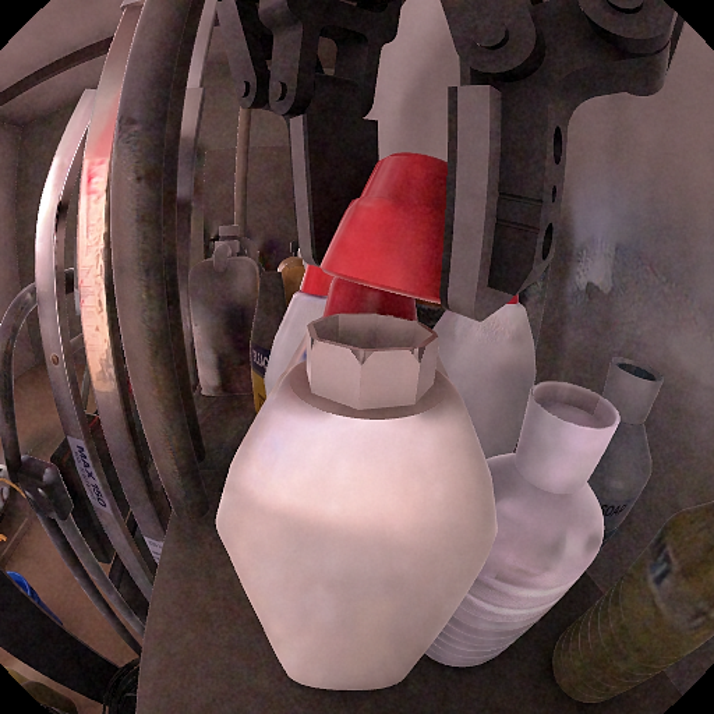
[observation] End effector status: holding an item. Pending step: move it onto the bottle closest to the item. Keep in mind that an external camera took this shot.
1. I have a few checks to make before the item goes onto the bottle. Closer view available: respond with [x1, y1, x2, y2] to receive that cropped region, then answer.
[250, 120, 540, 410]
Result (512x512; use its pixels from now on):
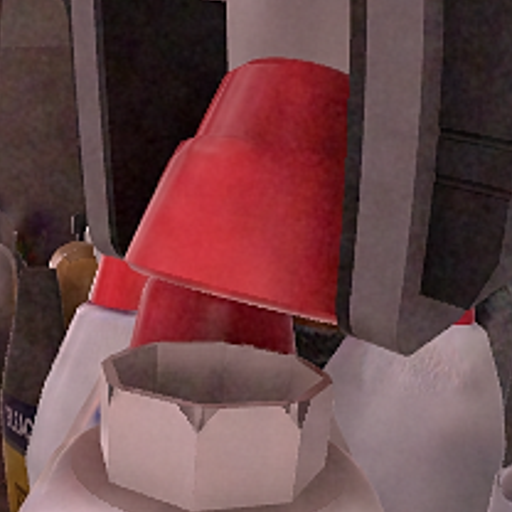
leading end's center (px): [260, 295]
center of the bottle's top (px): [214, 368]
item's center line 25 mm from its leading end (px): [305, 106]
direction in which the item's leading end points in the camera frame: [-0.22, 0.93, 0.30]
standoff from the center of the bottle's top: 8 mm
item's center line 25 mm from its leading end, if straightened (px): [271, 97]
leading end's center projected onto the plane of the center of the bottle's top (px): [255, 358]
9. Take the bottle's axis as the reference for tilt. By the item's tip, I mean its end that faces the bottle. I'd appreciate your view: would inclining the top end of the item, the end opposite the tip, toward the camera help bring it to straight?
Yes
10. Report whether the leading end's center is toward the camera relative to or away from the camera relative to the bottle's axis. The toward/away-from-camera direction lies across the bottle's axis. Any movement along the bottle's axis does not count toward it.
away
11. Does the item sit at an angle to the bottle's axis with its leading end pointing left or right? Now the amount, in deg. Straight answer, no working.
left, 10 degrees
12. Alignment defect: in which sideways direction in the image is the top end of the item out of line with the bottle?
Right
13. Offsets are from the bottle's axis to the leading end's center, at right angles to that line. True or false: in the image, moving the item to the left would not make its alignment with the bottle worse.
True
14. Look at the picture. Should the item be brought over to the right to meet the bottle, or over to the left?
left
